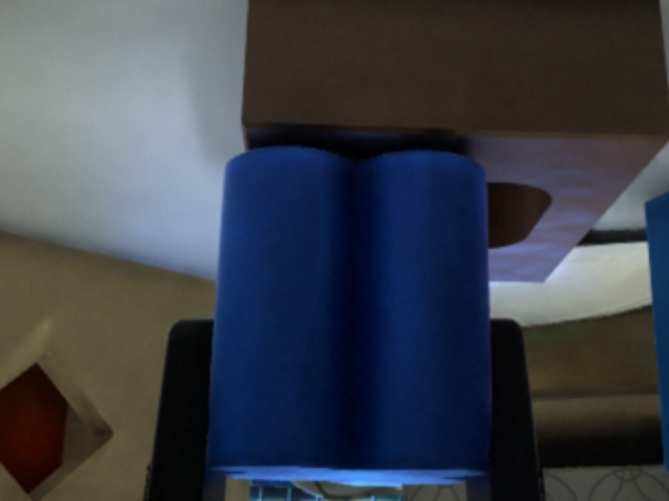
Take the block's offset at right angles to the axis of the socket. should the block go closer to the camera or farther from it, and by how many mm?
farther from the camera, 22.7 mm
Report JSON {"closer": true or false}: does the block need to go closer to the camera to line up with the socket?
{"closer": false}
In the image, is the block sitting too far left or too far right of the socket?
Left
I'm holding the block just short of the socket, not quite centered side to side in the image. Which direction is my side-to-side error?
Leftward.
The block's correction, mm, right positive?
12.1 mm
